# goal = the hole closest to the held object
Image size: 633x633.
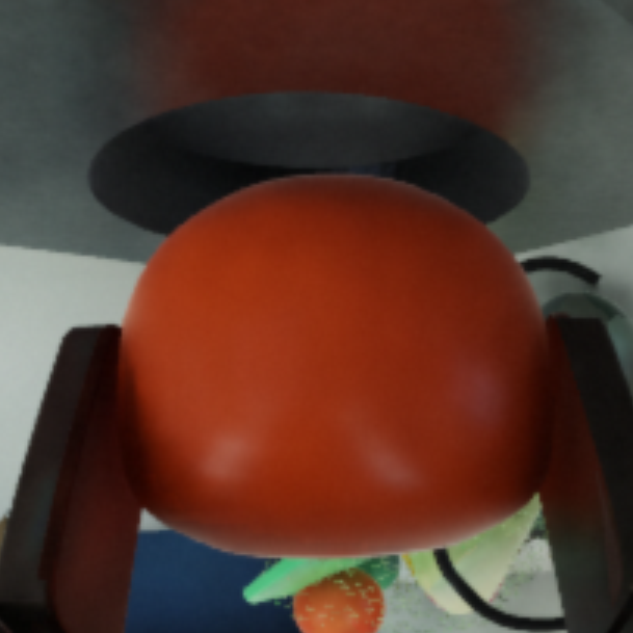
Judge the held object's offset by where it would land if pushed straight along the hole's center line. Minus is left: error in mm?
2.9 mm

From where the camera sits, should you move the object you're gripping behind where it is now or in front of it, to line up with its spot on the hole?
In front

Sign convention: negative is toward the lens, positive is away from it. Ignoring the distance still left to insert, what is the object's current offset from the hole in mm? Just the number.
5.7

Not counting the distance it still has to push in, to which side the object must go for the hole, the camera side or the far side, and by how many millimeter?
To the camera side, 5.7 mm.
